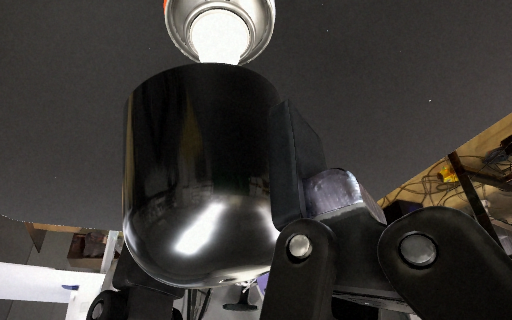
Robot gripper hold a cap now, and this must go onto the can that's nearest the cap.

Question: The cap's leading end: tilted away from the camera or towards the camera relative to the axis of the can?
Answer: towards
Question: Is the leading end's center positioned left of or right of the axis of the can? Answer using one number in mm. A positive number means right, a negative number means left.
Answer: -4
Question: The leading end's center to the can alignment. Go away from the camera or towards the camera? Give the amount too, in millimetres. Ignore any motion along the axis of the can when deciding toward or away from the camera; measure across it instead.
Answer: away, 5 mm
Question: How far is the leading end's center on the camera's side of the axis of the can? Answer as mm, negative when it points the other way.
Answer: +5
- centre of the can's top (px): [219, 57]
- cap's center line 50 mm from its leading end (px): [226, 271]
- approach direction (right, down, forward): [-0.04, -0.83, 0.56]
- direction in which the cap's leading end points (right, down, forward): [-0.18, -0.86, 0.48]
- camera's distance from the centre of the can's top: 14.3 cm
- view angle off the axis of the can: 38°
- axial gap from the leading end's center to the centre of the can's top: 40 mm
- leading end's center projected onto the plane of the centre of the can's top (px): [210, 47]
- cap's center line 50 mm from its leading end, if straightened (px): [197, 270]
